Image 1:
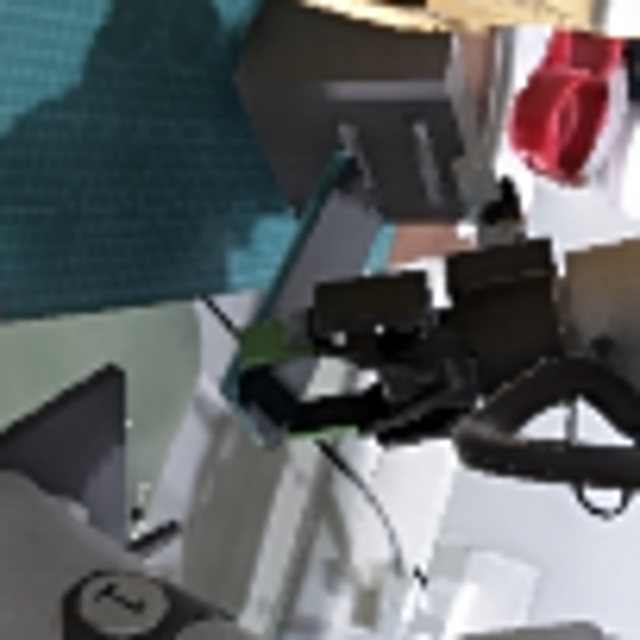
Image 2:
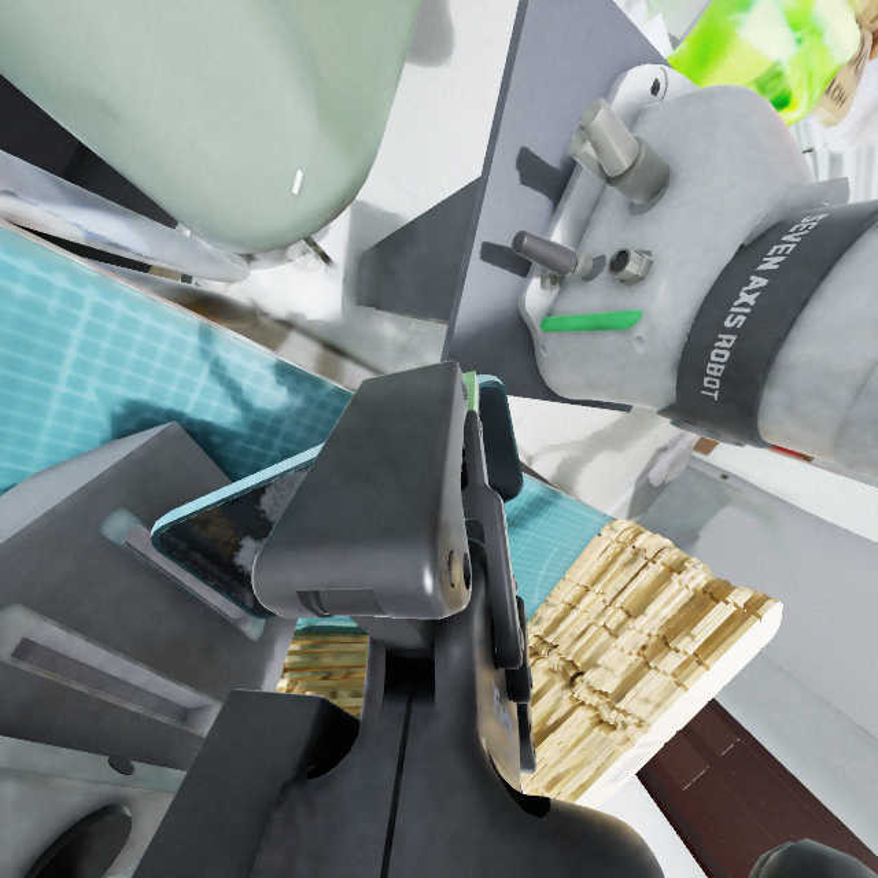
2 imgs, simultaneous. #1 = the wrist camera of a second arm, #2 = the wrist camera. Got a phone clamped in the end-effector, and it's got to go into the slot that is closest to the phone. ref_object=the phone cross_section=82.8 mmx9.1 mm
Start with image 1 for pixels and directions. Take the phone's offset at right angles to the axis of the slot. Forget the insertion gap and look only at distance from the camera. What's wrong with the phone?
Too far from the camera.
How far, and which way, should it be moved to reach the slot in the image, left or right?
3.1 mm left
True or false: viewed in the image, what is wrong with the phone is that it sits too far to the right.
True
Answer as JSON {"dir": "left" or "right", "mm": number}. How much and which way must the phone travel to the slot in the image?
{"dir": "left", "mm": 3.1}
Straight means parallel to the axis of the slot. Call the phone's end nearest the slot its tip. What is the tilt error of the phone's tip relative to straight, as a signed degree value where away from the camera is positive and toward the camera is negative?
-5°
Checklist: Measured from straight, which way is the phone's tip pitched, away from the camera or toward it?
The tip is pitched 5° toward the camera.
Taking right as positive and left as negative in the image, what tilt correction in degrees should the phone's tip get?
-13°
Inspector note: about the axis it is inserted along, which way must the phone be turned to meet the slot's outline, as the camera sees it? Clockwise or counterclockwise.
clockwise
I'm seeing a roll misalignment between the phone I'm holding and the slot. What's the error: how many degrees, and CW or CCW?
2° CCW
